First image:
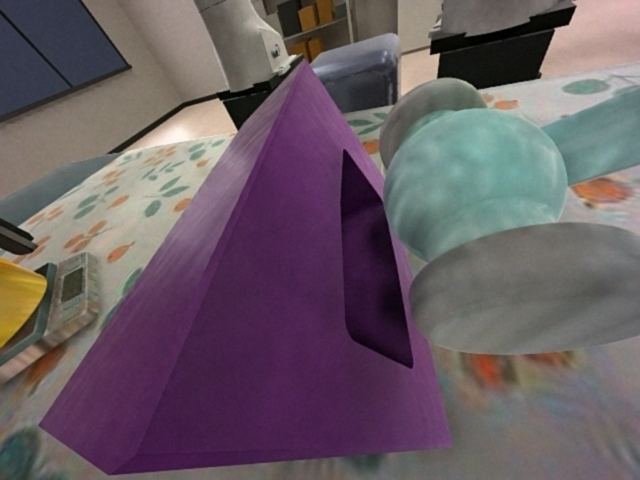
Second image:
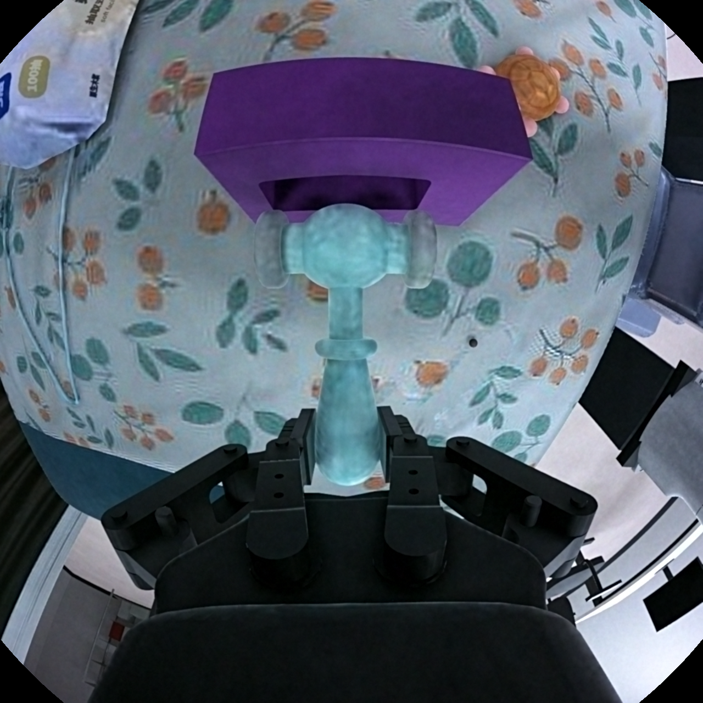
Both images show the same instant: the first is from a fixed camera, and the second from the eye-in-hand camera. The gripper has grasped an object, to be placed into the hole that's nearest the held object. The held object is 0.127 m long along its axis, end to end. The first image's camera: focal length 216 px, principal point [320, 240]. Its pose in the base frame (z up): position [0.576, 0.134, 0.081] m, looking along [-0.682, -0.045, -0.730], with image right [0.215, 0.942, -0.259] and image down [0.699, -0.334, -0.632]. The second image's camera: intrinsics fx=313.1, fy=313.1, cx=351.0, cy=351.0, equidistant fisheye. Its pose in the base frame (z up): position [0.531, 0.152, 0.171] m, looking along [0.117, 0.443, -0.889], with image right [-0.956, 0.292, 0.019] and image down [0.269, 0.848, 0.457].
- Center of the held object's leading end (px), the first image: [387, 218]
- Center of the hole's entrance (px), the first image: [372, 238]
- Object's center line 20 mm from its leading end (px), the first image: [462, 191]
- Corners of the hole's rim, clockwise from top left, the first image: [340, 142], [384, 203], [417, 372], [340, 334]
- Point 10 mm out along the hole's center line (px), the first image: [401, 226]
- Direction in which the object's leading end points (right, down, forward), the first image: [-0.83, 0.31, 0.46]
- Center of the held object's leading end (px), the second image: [345, 205]
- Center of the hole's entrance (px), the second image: [345, 194]
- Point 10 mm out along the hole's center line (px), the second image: [345, 214]
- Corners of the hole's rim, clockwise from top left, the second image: [255, 180], [434, 178], [415, 211], [275, 213]
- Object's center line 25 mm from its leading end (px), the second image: [345, 261]
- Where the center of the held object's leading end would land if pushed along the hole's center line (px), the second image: [345, 189]
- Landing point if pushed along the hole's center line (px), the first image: [364, 228]

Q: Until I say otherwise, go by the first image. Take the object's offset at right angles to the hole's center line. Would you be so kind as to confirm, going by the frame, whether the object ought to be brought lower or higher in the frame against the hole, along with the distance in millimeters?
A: Lower, 4.1 mm

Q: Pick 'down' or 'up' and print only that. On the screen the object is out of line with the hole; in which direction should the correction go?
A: down

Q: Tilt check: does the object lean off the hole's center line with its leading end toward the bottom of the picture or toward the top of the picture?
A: Up

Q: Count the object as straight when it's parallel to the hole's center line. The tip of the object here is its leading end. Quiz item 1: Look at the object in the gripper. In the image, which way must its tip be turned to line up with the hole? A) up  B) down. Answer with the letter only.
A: B

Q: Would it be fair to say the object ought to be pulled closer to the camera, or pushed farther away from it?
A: pushed

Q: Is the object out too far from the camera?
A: No

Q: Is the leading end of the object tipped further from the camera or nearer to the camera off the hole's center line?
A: Nearer

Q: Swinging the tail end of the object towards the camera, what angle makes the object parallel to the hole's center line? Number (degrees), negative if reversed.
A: 3

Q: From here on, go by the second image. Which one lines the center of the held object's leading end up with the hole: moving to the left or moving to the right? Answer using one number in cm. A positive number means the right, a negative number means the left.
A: -0.01
